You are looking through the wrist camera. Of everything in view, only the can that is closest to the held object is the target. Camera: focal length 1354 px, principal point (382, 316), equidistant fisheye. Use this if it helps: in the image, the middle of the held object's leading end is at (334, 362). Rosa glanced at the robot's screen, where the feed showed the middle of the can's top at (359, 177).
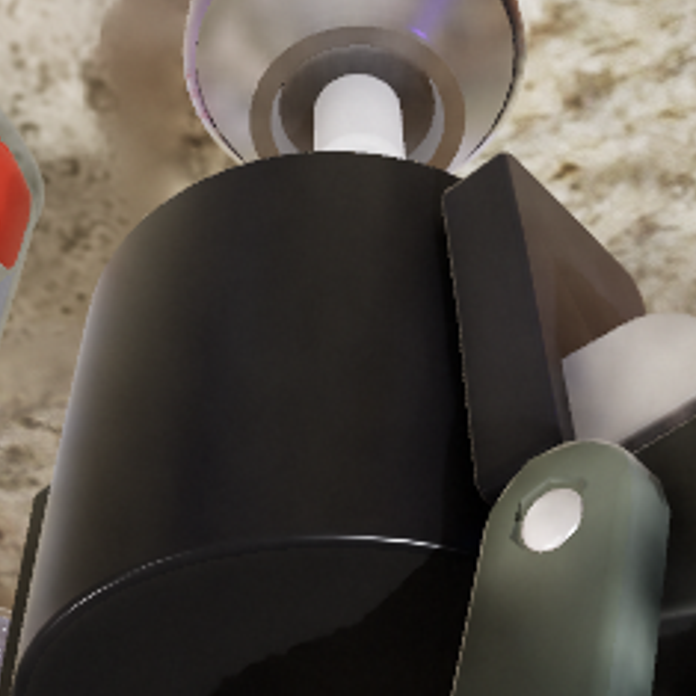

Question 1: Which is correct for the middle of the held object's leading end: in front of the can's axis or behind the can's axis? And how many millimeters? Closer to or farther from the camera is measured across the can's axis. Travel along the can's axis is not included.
4 mm in front

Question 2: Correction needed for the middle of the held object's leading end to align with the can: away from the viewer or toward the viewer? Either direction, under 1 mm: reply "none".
Away
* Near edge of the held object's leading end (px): (326, 149)
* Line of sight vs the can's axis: 33°
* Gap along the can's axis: 41 mm
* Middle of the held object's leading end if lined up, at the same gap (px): (369, 392)
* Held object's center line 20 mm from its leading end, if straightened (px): (336, 503)
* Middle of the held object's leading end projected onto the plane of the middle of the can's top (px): (331, 149)
